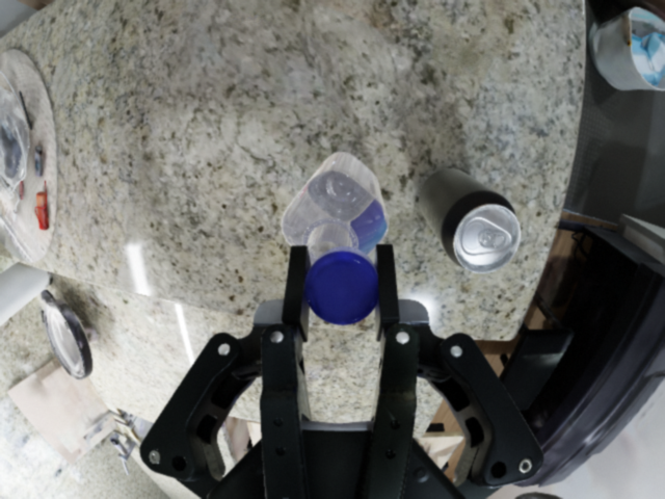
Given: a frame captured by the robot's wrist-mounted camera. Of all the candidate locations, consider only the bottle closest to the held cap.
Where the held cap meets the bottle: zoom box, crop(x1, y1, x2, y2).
crop(270, 180, 410, 320)
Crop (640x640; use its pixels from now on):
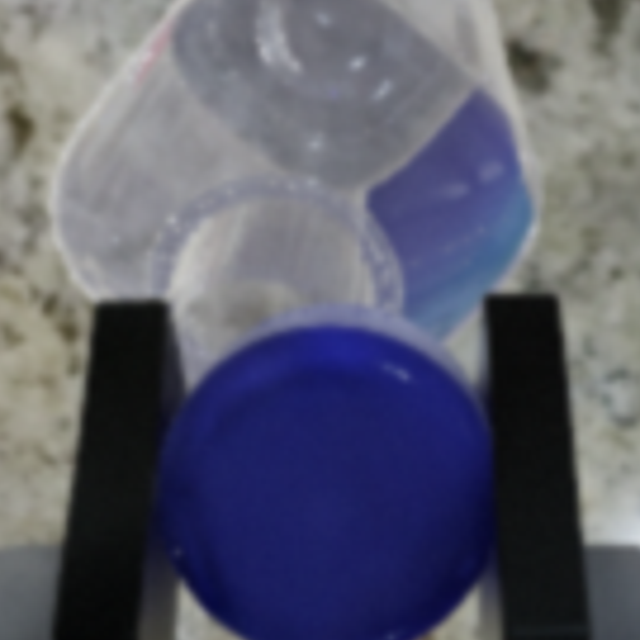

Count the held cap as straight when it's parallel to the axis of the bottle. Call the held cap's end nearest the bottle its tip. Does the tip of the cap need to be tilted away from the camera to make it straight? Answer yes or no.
no

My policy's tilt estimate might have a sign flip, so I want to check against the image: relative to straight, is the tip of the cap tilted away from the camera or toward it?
The tip is tilted away from the camera.

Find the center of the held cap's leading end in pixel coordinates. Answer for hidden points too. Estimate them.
(335, 456)

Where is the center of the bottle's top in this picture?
(255, 367)

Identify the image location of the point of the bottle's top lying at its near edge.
(270, 265)

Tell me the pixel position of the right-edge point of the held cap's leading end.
(487, 481)

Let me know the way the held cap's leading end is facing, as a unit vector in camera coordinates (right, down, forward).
[0.07, -0.09, 0.99]

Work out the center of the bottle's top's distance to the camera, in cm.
15.7 cm

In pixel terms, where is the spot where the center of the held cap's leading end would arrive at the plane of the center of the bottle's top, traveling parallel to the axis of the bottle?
(344, 373)
